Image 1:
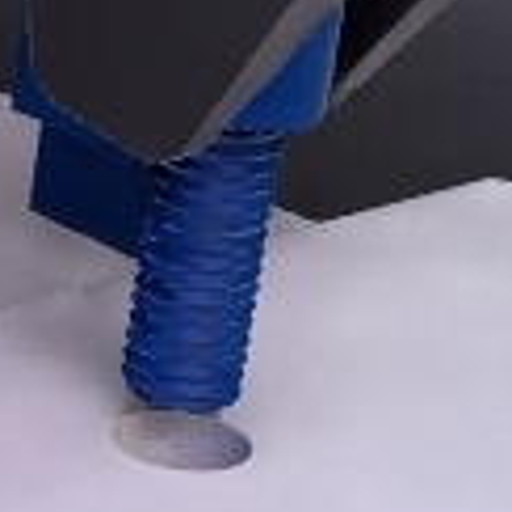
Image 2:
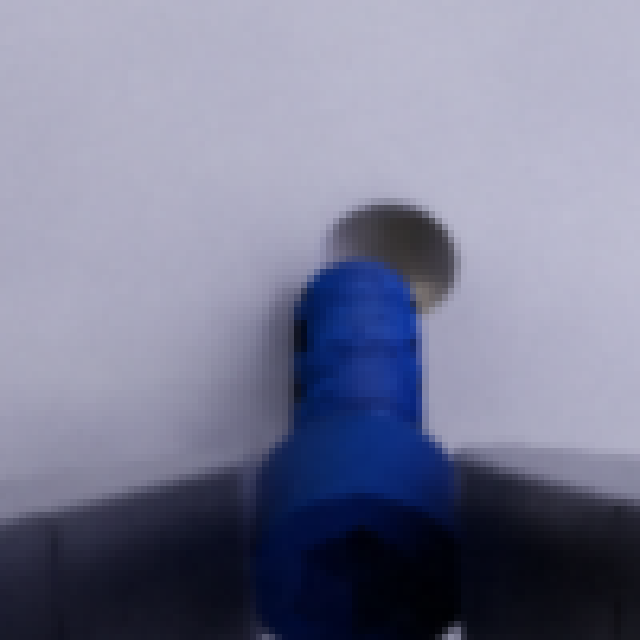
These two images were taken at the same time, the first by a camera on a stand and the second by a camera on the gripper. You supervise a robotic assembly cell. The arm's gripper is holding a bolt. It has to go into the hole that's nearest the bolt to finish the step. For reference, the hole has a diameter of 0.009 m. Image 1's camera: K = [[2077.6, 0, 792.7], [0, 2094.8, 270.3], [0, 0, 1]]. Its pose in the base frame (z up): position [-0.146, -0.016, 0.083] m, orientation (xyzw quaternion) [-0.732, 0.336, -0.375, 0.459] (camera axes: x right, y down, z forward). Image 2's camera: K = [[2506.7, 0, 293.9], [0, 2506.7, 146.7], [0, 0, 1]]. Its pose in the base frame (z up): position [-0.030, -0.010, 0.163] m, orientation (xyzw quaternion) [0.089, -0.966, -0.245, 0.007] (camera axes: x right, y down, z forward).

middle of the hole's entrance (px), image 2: (387, 265)
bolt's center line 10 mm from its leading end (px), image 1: (202, 249)
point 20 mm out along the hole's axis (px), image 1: (230, 159)

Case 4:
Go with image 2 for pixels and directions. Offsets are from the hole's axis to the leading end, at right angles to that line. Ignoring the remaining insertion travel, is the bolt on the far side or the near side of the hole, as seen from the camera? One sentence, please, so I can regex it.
It is on the far side.
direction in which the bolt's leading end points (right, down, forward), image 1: [-0.24, 0.92, 0.31]
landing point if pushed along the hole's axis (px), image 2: (357, 291)
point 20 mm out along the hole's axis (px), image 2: (388, 439)
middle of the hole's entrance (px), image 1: (182, 439)
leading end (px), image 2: (357, 312)
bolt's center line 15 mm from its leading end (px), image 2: (357, 445)
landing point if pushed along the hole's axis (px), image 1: (174, 420)
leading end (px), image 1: (180, 385)

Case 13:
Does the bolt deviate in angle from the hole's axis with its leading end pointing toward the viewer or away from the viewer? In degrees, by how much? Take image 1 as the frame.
1° away
